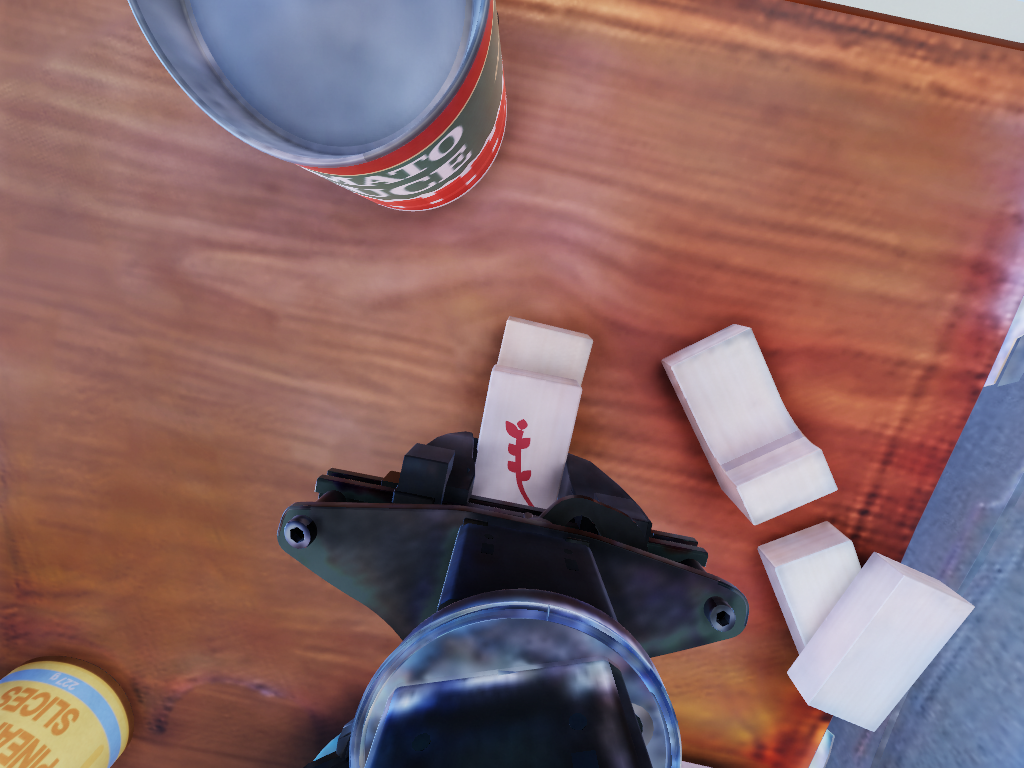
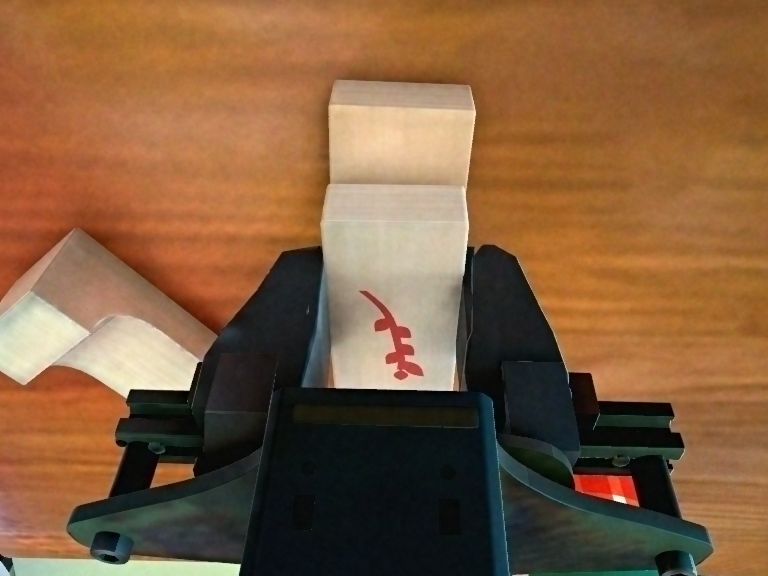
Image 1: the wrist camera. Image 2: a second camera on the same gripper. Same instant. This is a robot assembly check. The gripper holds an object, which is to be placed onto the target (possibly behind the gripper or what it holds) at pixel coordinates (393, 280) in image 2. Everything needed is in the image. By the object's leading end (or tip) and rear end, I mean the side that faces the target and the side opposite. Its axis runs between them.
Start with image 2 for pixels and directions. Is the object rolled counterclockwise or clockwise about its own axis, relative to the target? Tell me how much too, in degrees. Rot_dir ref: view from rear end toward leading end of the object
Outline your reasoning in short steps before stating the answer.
Across its leading end, its midline runs from (334, 289) to (455, 291)
Matched to the target, that would run from (334, 287) to (455, 292)
So it's rolled about 2° counterclockwise
Final answer: 2 degrees counterclockwise

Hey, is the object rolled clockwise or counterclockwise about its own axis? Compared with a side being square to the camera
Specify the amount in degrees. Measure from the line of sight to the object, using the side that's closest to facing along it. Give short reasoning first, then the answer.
Across its leading end, its midline runs from (334, 289) to (455, 291)
Square to the camera, that would run from (334, 288) to (455, 291)
So it's rolled about 1° counterclockwise
Final answer: 1 degree counterclockwise

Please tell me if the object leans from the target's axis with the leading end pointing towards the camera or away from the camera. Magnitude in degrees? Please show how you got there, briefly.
If it were straight, the object would be seen about 38° from end-on
It's seen about 41° from end-on
Its rear end leans 41 - 38 = 3° away from the camera, so its leading end points towards the camera
Final answer: 3 degrees towards
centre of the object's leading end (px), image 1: (518, 453)
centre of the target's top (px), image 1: (520, 449)
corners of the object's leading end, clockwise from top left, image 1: (494, 363), (577, 379), (542, 538), (463, 523)
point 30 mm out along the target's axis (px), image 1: (518, 485)
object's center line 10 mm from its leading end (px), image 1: (518, 463)
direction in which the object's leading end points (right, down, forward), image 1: [0.02, -0.18, 0.98]
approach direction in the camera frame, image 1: [0.03, -0.23, 0.97]
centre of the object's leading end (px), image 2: (394, 290)
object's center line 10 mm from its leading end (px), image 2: (394, 318)
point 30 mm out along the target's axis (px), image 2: (391, 366)
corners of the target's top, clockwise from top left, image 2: (326, 102), (478, 109), (440, 406), (333, 402)
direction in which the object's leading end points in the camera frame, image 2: [0.03, -0.66, 0.75]
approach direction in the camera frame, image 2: [0.02, -0.61, 0.79]
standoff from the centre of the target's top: 4.0 mm
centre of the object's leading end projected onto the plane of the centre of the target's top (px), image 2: (395, 280)
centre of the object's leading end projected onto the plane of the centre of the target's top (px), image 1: (519, 449)
